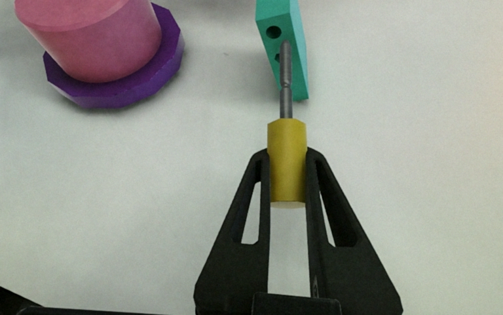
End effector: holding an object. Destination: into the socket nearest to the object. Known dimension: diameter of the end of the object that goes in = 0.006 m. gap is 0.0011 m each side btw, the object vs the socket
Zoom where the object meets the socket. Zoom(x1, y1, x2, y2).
zoom(240, 0, 340, 100)
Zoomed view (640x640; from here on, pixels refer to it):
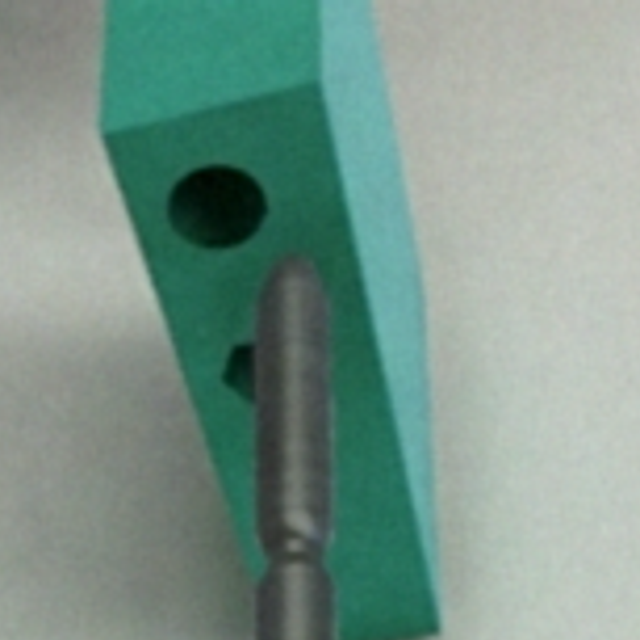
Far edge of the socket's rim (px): (217, 249)

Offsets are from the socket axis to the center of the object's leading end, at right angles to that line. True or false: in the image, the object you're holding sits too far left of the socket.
False
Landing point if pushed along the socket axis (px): (291, 203)
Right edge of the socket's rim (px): (266, 206)
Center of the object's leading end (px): (291, 267)
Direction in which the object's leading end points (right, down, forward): [0.03, -0.94, 0.33]
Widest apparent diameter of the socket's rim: 100 px
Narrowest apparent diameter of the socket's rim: 83 px
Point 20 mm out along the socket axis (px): (213, 391)

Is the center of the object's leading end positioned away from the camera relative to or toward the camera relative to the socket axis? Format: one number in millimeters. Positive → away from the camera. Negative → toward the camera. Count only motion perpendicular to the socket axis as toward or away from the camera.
-0.2
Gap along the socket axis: 7.2 mm

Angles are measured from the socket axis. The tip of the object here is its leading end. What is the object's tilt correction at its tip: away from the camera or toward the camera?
The tip needs 7° away from the camera.
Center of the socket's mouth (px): (216, 208)
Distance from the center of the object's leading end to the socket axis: 6.1 mm
